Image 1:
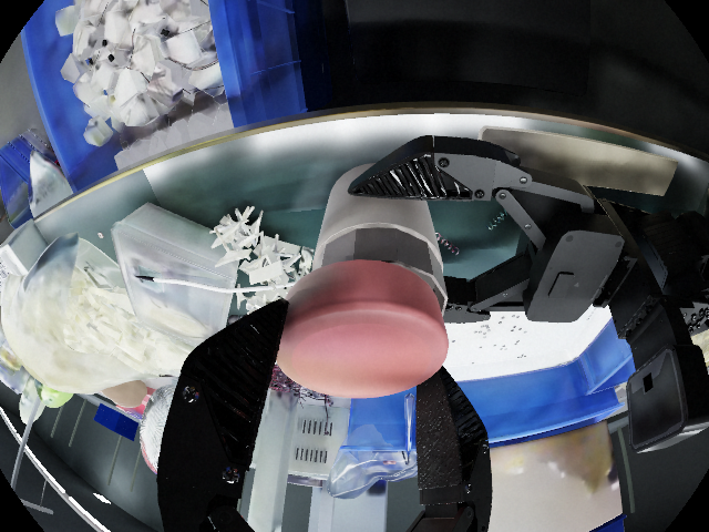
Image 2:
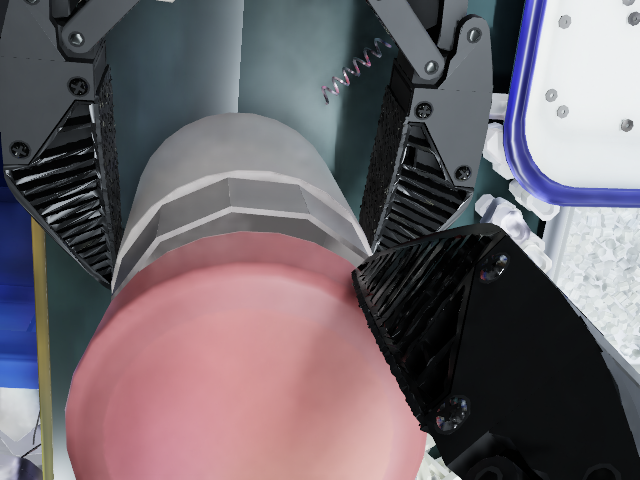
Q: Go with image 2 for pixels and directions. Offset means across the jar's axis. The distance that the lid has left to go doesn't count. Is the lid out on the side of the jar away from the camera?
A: Yes
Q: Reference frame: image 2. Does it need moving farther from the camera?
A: No.
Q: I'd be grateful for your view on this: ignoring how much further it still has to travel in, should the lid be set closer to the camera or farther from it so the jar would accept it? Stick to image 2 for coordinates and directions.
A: closer
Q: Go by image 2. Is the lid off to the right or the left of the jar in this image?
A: The left
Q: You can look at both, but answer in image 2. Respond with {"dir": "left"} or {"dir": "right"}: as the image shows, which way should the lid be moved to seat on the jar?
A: {"dir": "right"}
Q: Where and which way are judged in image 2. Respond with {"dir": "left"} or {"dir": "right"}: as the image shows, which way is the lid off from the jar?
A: {"dir": "left"}
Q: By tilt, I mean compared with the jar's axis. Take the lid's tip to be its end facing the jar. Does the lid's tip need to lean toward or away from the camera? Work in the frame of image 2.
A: It needs to lean toward the camera.
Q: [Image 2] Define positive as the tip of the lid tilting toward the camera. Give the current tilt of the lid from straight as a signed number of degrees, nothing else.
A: -5
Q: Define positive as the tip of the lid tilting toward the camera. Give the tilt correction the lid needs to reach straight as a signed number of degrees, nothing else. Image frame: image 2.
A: 5
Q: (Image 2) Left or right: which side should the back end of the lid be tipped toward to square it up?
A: Right
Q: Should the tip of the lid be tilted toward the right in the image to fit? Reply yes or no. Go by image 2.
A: no
